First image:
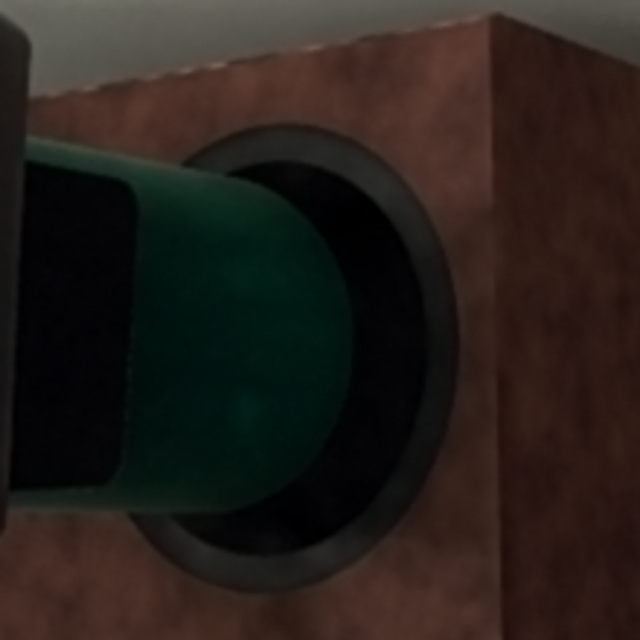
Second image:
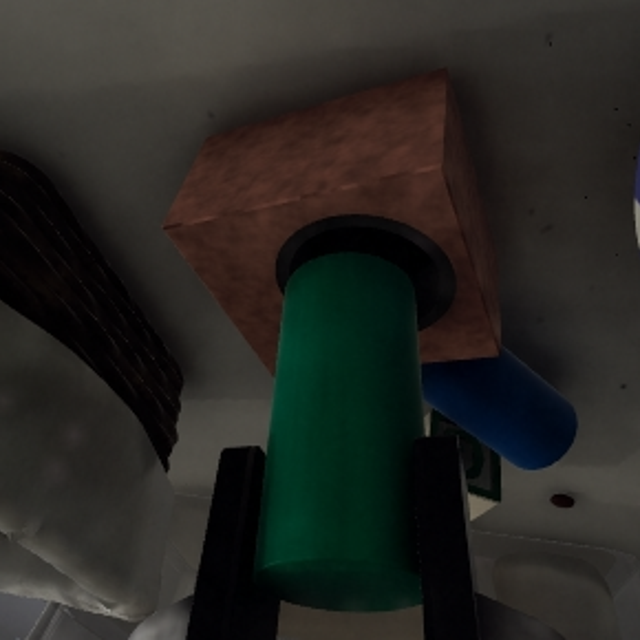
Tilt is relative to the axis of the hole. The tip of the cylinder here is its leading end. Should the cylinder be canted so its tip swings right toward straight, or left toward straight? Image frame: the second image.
Right

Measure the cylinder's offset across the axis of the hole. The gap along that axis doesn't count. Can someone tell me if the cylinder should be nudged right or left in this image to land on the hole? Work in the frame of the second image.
It should be nudged right.

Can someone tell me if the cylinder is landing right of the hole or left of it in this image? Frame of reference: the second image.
It's landing left of it.

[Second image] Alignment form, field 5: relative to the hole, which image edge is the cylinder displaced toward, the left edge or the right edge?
Left edge
